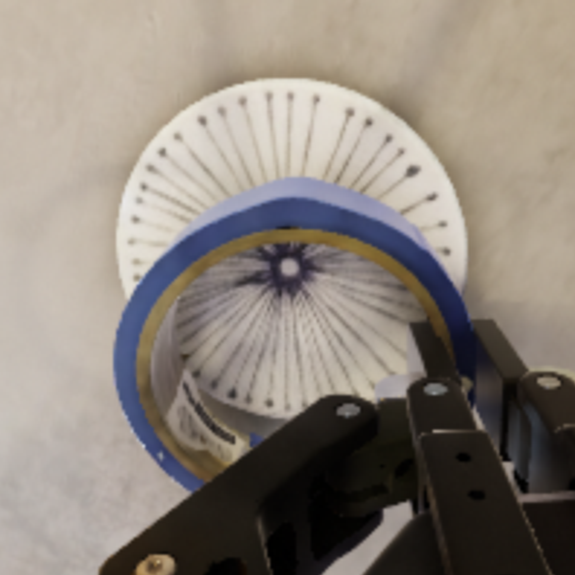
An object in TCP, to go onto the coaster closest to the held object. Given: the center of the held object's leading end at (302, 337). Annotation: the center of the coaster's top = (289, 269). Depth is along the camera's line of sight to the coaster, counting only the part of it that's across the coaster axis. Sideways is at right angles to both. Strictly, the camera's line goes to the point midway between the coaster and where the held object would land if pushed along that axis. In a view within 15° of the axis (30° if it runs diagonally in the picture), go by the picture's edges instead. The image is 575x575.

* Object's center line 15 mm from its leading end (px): (300, 361)
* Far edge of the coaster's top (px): (236, 410)
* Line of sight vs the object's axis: 25.8°
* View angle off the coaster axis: 20.4°
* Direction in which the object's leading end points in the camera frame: [-0.03, -0.39, 0.92]
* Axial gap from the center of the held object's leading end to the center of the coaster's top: 5.1 mm
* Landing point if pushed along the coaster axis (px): (304, 330)
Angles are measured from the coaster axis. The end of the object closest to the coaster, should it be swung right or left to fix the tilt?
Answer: It should be swung right.
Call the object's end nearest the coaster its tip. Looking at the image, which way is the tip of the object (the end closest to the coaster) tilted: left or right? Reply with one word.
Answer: left
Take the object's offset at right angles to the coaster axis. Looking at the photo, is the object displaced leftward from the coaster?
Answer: No
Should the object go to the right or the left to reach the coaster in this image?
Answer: The left
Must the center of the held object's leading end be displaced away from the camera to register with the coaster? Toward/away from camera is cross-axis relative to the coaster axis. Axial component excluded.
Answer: No
